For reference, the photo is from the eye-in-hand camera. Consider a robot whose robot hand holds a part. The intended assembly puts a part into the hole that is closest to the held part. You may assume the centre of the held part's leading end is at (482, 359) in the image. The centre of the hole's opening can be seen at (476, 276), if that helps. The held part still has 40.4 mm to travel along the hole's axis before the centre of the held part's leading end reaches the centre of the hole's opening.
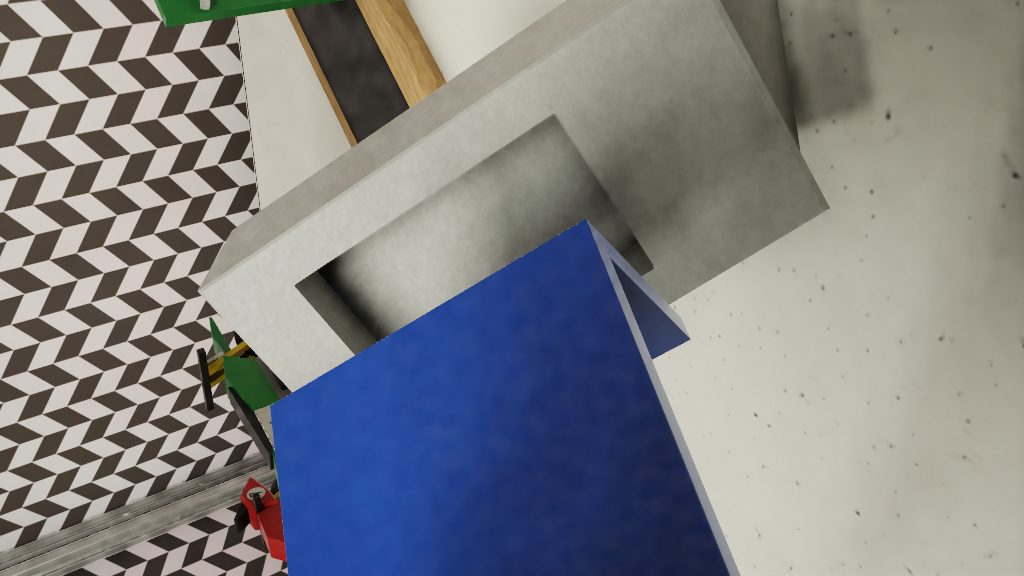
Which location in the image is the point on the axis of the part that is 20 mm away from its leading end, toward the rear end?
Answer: (506, 445)

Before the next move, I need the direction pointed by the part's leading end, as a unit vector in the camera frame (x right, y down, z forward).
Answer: [-0.25, -0.78, 0.58]

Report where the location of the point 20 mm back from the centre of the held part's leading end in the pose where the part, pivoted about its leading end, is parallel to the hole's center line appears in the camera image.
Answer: (486, 413)

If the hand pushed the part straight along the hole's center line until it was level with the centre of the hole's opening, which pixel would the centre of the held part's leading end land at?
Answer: (476, 277)

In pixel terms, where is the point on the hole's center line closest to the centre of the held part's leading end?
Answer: (482, 359)

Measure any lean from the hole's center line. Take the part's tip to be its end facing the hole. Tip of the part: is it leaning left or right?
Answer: Left.

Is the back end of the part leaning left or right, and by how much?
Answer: Right, 10°

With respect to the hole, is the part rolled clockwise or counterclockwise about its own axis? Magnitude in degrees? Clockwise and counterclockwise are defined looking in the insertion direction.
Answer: 3° counterclockwise

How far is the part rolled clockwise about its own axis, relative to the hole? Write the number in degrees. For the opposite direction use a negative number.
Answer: -3

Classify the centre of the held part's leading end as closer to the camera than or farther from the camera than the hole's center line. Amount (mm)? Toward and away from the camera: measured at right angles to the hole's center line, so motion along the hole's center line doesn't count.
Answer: 0.1 mm farther

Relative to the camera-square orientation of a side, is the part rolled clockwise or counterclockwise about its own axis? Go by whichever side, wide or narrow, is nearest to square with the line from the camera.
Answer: counterclockwise

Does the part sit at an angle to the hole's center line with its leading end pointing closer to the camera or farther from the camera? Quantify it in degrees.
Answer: 28° closer

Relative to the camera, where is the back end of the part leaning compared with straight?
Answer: Away from the camera

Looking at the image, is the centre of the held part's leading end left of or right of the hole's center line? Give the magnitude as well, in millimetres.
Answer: 0.0 mm
